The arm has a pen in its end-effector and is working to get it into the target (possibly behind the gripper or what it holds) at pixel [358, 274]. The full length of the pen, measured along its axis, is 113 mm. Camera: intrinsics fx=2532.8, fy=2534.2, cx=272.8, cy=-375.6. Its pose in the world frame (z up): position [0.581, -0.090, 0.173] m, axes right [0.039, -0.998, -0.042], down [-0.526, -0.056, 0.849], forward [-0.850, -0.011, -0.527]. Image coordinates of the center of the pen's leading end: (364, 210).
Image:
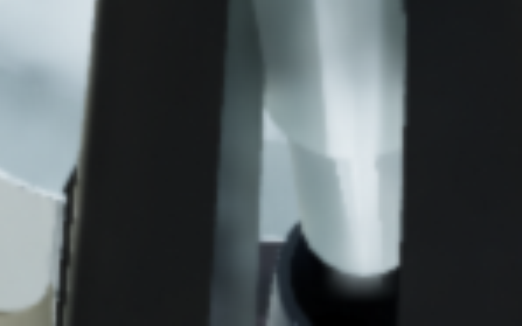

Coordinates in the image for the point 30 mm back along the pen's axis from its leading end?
(350, 41)

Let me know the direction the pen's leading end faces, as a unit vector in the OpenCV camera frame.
[0.06, 0.52, 0.85]

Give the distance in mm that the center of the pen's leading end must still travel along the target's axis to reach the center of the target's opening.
19.8 mm

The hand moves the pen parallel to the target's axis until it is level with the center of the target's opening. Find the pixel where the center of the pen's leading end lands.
(346, 296)

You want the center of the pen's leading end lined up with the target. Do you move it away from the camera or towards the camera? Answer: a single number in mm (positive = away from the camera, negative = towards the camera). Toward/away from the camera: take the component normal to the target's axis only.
+1.9

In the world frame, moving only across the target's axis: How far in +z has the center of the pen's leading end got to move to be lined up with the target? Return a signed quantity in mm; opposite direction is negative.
-1.7

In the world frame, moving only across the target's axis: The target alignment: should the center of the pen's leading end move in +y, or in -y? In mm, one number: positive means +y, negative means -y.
-0.8

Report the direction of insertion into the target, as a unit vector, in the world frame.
[-1.00, 0.00, 0.00]

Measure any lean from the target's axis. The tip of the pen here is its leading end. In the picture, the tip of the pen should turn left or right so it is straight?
left

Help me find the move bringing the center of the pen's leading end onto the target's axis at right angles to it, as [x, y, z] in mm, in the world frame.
[0.0, -0.8, -1.7]
